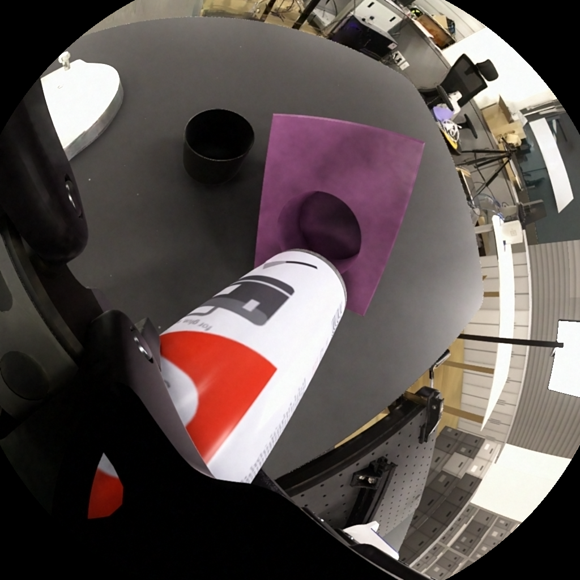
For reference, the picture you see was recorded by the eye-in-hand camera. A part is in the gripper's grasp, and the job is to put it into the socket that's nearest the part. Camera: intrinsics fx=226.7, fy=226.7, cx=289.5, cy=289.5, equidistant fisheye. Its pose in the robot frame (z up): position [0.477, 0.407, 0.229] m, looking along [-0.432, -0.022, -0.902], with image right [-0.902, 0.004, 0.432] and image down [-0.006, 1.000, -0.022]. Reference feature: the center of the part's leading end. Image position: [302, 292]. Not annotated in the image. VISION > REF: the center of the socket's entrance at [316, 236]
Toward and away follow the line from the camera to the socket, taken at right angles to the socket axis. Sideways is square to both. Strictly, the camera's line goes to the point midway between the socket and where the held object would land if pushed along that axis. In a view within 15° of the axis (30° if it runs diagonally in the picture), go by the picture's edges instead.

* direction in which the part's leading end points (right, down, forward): [0.42, -0.43, 0.80]
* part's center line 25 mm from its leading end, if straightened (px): [281, 315]
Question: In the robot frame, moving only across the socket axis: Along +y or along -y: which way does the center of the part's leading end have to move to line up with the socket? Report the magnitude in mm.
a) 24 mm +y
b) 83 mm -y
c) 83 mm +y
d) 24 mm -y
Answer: d
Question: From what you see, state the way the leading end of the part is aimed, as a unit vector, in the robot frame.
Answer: [-0.72, -0.44, -0.53]
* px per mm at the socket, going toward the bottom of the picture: 1.7
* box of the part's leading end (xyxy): [263, 248, 346, 329]
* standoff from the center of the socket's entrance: 18 mm
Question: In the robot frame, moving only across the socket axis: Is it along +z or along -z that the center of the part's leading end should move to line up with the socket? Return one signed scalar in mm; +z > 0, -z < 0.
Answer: 13
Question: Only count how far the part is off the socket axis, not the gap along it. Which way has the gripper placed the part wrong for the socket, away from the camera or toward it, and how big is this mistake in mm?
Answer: Away from the camera, 21 mm.
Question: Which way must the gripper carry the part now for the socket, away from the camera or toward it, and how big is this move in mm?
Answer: Toward the camera, 21 mm.
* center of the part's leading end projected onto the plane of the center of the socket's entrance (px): [314, 279]
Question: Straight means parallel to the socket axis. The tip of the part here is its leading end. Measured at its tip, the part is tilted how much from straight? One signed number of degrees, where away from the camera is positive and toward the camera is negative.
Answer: +4°
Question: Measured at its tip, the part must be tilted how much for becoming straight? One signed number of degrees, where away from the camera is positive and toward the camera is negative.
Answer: -4°
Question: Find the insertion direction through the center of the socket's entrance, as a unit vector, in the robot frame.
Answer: [-0.75, -0.46, -0.47]
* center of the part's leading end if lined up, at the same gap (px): [303, 245]
